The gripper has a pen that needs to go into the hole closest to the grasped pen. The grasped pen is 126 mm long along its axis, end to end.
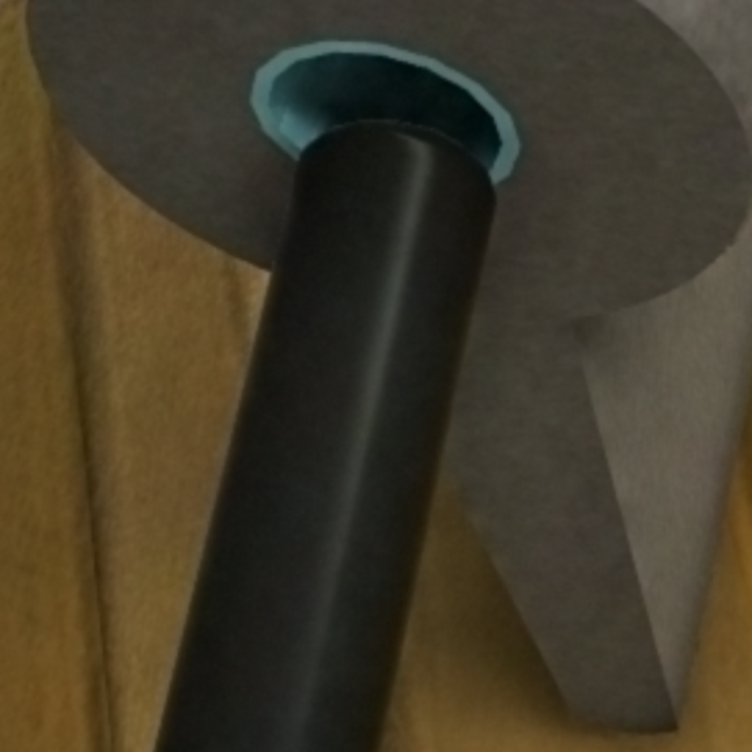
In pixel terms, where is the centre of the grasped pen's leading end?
[402, 158]
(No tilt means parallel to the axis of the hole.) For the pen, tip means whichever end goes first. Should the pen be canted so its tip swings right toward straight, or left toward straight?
Right
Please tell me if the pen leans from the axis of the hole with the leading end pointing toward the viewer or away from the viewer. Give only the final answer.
toward
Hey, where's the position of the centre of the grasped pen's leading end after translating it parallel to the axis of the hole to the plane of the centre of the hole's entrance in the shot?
[408, 137]
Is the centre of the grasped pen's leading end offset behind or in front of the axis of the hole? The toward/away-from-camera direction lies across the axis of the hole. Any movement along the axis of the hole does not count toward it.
behind
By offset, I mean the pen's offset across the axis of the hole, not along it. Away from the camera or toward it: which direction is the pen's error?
Away from the camera.
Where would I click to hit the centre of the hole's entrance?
[384, 123]
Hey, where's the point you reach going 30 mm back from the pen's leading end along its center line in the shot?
[281, 689]
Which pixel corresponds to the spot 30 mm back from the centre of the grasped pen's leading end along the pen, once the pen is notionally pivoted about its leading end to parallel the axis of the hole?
[251, 670]
